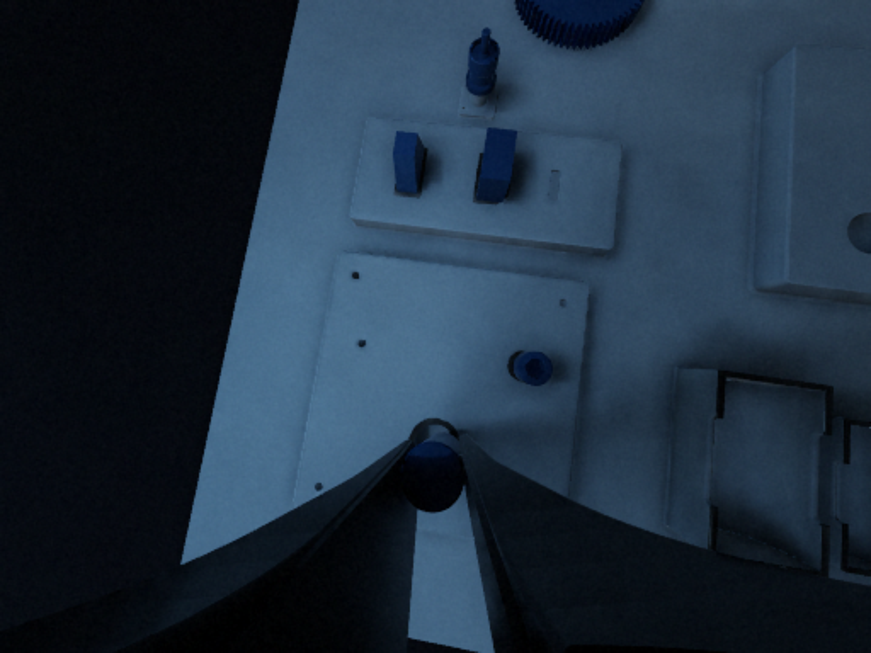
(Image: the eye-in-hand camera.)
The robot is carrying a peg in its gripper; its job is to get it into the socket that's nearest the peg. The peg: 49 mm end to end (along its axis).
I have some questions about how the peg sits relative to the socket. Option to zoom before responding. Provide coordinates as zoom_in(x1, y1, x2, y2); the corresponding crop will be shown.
zoom_in(350, 400, 550, 600)
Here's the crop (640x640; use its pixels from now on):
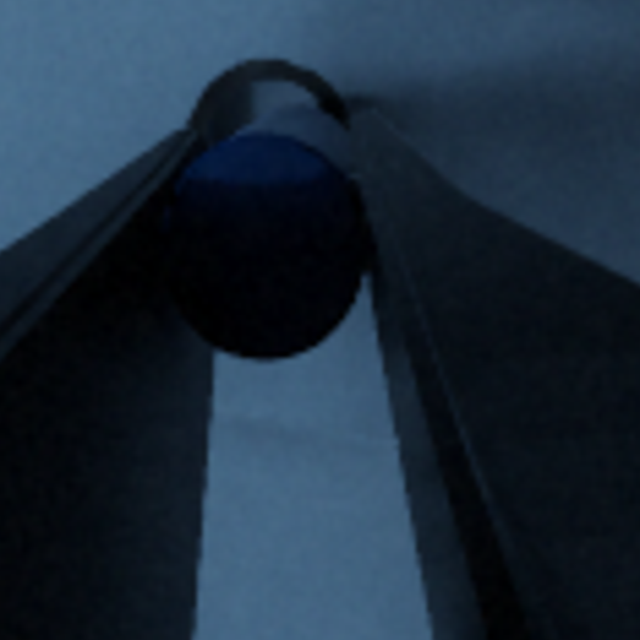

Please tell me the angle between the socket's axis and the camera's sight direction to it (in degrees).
17 deg

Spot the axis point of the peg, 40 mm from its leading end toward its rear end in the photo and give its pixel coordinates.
[272, 224]

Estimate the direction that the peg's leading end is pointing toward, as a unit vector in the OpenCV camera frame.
[0.08, 0.30, 0.95]

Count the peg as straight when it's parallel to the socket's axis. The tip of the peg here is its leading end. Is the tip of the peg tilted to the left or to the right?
The tip is tilted to the right.

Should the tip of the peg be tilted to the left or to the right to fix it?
The tip should be tilted to the left.

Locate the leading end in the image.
[297, 170]

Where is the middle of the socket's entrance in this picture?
[270, 147]

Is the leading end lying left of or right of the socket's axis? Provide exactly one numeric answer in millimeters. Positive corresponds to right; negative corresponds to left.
3.7

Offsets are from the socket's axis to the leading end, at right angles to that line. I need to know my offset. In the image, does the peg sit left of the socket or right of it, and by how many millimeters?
Right of it, 3.7 mm

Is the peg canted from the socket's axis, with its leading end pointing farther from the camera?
yes

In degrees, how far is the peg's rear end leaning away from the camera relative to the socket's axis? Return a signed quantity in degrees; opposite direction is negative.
-12

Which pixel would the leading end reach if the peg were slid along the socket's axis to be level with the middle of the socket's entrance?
[298, 165]

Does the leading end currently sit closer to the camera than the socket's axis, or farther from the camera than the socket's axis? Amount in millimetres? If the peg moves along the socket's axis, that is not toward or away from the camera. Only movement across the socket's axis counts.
farther, 1.7 mm

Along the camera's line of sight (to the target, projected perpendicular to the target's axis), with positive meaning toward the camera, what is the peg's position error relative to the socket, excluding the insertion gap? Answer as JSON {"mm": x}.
{"mm": -1.7}
